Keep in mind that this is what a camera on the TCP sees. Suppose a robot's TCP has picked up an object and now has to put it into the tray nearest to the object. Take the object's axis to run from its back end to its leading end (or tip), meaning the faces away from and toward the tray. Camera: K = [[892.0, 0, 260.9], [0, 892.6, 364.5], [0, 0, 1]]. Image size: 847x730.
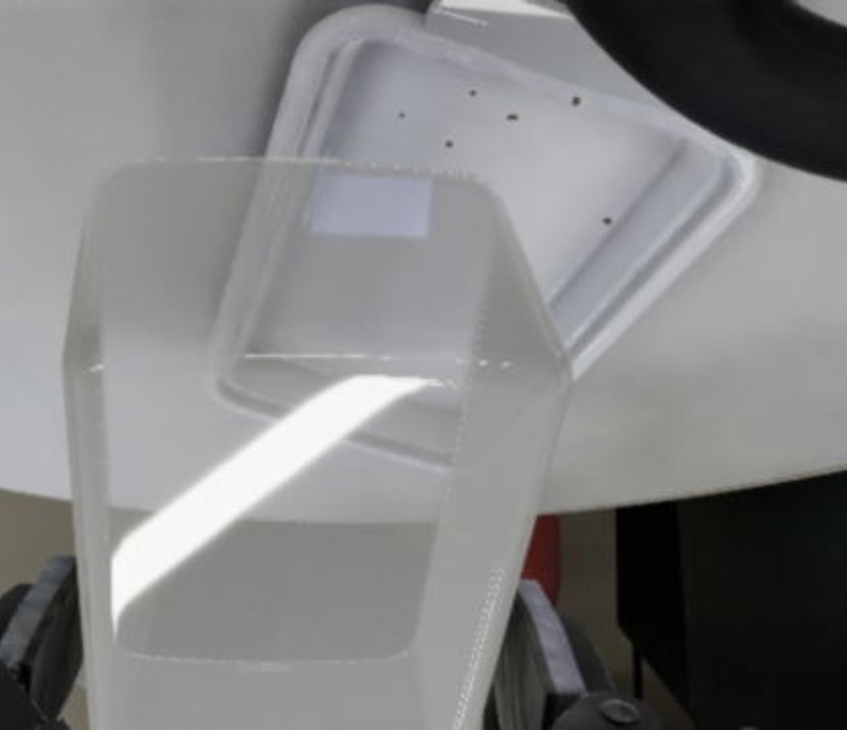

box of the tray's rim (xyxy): [209, 19, 766, 476]
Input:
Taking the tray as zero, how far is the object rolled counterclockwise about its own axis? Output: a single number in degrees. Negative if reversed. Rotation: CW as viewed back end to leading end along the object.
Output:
12
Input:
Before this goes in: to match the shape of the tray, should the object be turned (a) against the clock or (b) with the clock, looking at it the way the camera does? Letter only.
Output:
b
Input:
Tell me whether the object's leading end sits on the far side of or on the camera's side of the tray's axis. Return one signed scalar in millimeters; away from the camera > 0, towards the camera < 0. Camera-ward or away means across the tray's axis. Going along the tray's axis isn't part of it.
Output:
4
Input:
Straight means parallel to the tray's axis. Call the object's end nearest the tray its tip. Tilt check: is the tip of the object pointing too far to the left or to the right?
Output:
left
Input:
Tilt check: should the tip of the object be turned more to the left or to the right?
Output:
right
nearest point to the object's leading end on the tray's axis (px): x=395, y=470
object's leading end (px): x=279, y=455
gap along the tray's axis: 49 mm
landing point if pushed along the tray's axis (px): x=314, y=302
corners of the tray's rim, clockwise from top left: x=335, y=19, x=766, y=161, x=465, y=476, x=209, y=400
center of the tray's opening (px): x=417, y=310
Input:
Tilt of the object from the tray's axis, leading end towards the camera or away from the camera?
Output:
away
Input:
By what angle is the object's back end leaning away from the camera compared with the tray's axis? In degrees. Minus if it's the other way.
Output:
-25
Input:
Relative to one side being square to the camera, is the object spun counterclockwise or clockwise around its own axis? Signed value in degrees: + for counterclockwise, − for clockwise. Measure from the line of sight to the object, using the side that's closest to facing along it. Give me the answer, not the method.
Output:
-7
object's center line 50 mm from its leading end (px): x=291, y=612
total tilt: 27 degrees
